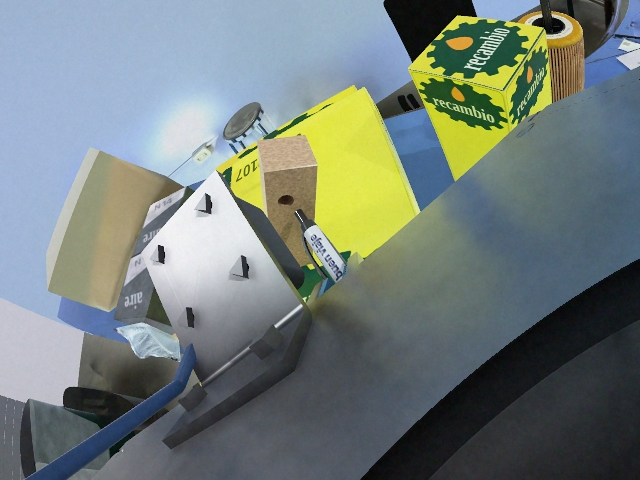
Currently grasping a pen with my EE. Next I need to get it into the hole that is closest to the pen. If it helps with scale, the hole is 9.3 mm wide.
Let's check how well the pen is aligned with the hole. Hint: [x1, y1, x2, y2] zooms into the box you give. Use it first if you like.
[240, 150, 340, 250]
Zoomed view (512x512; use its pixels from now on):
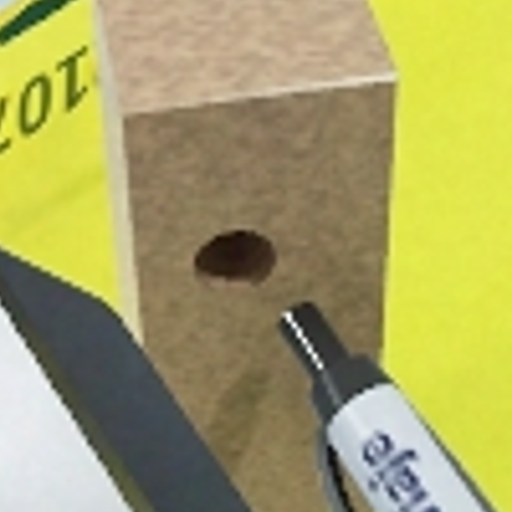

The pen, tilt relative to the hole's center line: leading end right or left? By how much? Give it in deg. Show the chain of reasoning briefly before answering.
Leading end at (297, 318)
20 mm back along its center line: (390, 450)
If it were straight, that would be at (338, 454)
The difference has a component of 51.6 px right
At about 9.67 px/mm, that's 51.6 / 9.67 = 5.3 mm
Its rear end leans asin(5.3 / 20) = 15° that way, so its leading end points left
Answer: 15° left

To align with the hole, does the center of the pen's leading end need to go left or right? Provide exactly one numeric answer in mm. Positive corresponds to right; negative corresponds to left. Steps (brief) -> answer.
Leading end at (297, 318), hole at (234, 262)
Gap along the axis ≈ 5.5 mm
Pushed straight in, it lands at (287, 285)
Its miss has a component of 44.6 px right
Scale that way ≈ 9.01 px/mm
Offset = 44.6 / 9.01 = 5.0 mm
Answer: -5.0

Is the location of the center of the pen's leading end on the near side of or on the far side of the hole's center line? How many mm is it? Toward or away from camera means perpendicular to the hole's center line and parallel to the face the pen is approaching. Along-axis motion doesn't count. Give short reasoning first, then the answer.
Leading end at (297, 318), hole at (234, 262)
Gap along the axis ≈ 5.5 mm
Pushed straight in, it lands at (287, 285)
Its miss has a component of 36.0 px to the far side
Scale that way ≈ 6.38 px/mm
Offset = 36.0 / 6.38 = 5.6 mm
Answer: 5.6 mm to the far side

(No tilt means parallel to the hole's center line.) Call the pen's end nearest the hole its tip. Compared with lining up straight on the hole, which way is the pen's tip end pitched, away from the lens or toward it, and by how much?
Toward the lens, 9°
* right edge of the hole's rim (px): (276, 250)
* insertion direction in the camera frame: [-0.25, -0.75, 0.61]
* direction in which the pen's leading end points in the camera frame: [-0.52, -0.73, 0.46]
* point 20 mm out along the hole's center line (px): (270, 394)
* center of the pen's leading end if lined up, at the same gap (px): (243, 296)
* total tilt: 18°
